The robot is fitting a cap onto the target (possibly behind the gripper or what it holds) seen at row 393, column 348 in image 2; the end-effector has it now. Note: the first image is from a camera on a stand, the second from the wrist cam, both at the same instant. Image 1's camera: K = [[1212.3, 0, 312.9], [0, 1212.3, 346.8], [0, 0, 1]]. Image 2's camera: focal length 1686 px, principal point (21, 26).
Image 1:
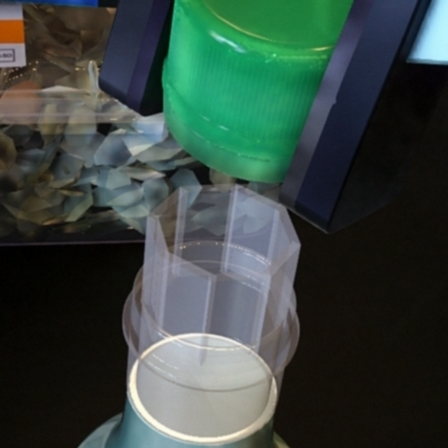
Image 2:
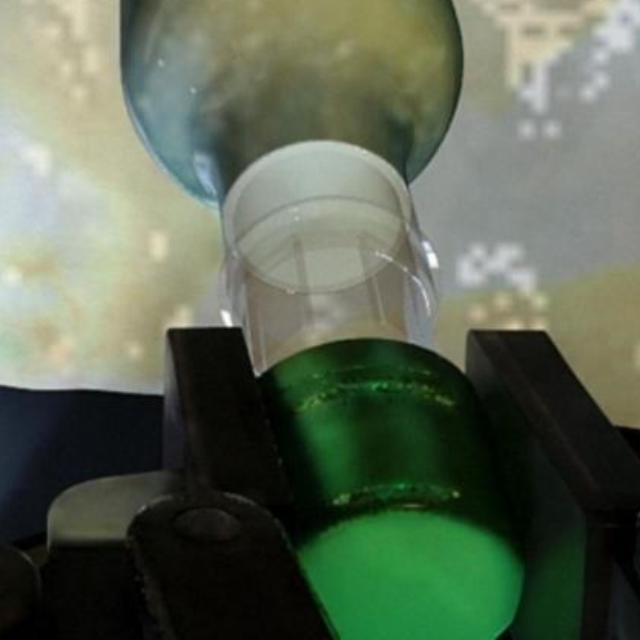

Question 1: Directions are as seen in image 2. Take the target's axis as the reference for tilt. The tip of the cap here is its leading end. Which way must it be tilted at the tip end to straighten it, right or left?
right
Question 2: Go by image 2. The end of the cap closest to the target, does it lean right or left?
It leans left.
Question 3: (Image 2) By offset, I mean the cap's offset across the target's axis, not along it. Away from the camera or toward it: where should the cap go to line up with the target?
Away from it
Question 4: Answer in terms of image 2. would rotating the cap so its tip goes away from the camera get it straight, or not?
yes
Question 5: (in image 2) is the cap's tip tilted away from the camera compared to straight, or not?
no
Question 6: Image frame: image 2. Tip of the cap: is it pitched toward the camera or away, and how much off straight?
Toward, 4°
